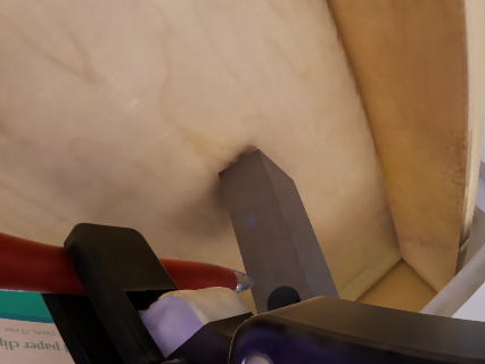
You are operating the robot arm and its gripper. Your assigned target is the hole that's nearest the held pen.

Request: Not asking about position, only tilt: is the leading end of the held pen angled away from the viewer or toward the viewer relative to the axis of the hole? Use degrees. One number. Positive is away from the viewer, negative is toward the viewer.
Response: 1

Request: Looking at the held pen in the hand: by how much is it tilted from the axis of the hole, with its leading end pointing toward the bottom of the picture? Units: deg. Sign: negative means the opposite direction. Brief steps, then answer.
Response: Leading end at (249, 282)
50 mm back along its center line: (153, 278)
If it were straight, that would be at (160, 247)
The difference has a component of 31.4 px toward the bottom of the picture
At about 3.56 px/mm, that's 31.4 / 3.56 = 8.8 mm
Its rear end leans asin(8.8 / 50) = 10° that way, so its leading end points toward the top of the picture
Answer: -10

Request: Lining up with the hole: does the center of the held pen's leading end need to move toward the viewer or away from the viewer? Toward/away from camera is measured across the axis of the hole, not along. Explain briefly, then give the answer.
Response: Leading end at (249, 282), hole at (283, 303)
Gap along the axis ≈ 27.8 mm
Pushed straight in, it lands at (281, 294)
Its miss has a component of 4.6 px away from the viewer
Scale that way ≈ 2.13 px/mm
Offset = 4.6 / 2.13 = 2.2 mm
Answer: Toward
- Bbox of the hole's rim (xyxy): [267, 285, 300, 321]
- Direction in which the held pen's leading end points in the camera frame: [0.61, 0.35, 0.71]
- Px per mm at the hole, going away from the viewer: 2.1
